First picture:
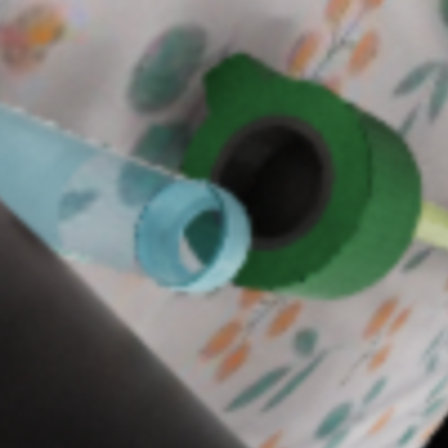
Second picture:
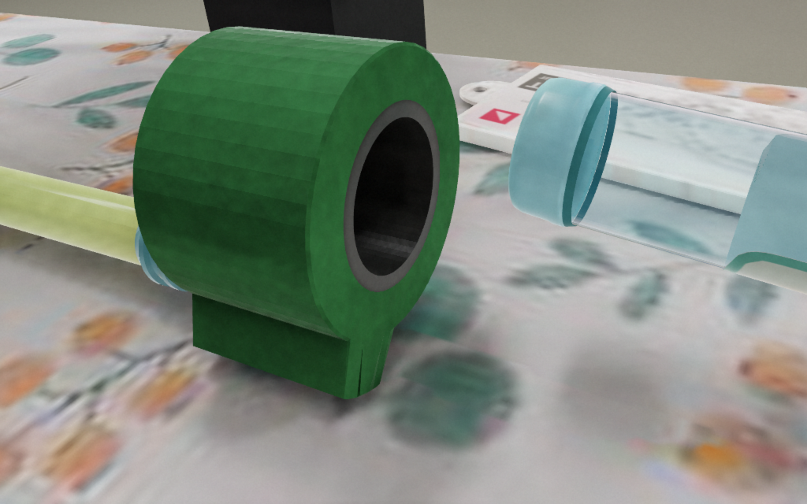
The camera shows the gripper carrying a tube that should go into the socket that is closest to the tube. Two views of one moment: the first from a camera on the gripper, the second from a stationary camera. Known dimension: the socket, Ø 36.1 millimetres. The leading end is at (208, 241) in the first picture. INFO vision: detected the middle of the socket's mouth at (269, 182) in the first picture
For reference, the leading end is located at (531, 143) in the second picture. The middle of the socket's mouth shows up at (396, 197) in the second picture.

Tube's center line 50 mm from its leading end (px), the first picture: (92, 203)
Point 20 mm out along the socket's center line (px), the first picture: (238, 170)
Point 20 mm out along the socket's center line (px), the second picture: (478, 214)
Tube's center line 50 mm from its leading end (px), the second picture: (766, 203)
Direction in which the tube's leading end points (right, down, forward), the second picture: [-0.88, -0.30, 0.37]
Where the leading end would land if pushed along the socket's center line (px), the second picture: (437, 129)
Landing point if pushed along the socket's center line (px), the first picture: (247, 251)
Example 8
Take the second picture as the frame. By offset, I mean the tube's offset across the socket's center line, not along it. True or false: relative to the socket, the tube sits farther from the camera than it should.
True
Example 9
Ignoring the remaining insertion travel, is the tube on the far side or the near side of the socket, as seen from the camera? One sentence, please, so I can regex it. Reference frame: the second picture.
It is on the far side.
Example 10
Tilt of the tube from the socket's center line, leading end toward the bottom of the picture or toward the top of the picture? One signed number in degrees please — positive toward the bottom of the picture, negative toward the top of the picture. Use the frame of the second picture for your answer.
-5
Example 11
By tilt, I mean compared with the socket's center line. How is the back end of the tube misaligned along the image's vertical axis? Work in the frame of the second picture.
Tilted down
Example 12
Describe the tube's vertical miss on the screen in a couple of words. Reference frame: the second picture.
Too far up
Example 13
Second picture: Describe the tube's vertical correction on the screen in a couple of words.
Move it down
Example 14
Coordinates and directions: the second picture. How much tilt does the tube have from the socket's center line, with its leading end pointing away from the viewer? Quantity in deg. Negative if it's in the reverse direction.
-4
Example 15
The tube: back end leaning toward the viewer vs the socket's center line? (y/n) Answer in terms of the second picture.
No
